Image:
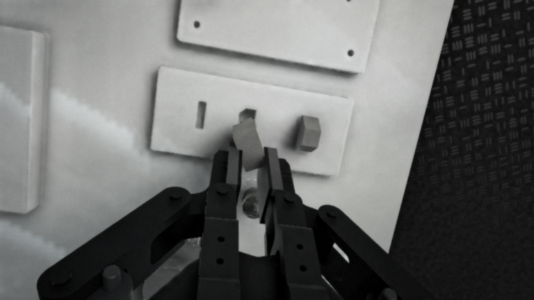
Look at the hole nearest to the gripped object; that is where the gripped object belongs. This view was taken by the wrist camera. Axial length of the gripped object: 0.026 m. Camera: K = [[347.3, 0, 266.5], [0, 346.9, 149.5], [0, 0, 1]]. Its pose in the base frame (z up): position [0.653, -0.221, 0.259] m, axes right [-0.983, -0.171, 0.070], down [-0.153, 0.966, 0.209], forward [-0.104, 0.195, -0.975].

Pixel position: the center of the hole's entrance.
(245, 124)

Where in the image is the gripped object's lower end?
(249, 132)

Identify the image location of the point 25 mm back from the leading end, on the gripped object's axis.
(250, 150)

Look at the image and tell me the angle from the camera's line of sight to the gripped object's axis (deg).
22 degrees

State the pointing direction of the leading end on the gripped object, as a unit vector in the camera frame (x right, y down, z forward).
[-0.08, -0.42, 0.90]

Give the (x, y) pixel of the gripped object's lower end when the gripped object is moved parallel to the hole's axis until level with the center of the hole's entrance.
(248, 129)

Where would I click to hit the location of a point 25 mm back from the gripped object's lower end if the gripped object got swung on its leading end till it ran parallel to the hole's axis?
(250, 140)

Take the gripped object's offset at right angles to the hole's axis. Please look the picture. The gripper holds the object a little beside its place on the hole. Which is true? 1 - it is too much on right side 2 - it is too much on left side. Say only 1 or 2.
1

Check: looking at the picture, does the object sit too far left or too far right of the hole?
Too far right

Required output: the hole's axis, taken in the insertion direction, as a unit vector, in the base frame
[0.00, 0.00, -1.00]

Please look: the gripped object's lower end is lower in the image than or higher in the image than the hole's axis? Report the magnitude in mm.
lower, 3.4 mm

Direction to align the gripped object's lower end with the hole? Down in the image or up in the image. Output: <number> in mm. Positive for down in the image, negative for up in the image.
-3.4

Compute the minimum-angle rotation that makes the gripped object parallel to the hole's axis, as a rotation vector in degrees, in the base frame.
[12, 3, 0]

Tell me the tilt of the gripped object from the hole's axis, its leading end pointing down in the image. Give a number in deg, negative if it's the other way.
-13

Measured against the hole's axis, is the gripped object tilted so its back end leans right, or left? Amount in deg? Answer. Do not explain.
right, 1 degree

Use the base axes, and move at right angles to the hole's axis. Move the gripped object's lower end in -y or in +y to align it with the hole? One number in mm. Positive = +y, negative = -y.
-3.0
